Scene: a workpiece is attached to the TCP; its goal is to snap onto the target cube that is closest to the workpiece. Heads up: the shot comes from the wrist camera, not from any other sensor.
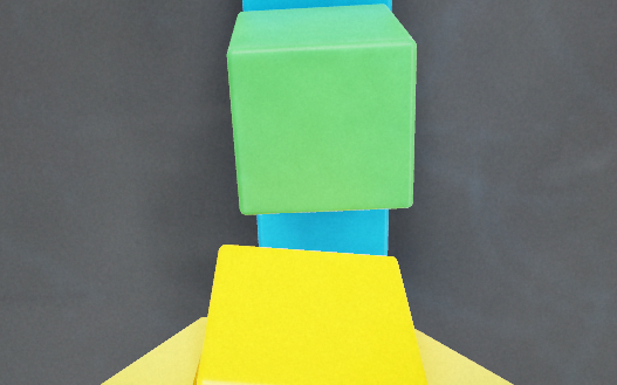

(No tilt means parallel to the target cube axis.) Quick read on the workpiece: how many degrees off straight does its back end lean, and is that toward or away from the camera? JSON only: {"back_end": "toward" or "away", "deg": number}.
{"back_end": "away", "deg": 3}

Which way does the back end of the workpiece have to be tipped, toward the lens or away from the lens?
Toward the lens

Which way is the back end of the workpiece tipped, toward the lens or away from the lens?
Away from the lens

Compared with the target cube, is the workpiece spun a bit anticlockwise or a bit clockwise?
clockwise

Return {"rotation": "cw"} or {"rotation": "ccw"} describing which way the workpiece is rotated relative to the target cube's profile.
{"rotation": "cw"}

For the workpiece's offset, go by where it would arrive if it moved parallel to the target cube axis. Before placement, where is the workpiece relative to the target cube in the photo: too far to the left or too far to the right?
It's too far to the left.

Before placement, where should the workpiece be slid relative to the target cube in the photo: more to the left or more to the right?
It should be slid more to the right.

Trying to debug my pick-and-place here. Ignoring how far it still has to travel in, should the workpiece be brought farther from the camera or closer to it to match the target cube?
Farther

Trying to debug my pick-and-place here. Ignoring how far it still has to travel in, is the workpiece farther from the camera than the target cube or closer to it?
Closer
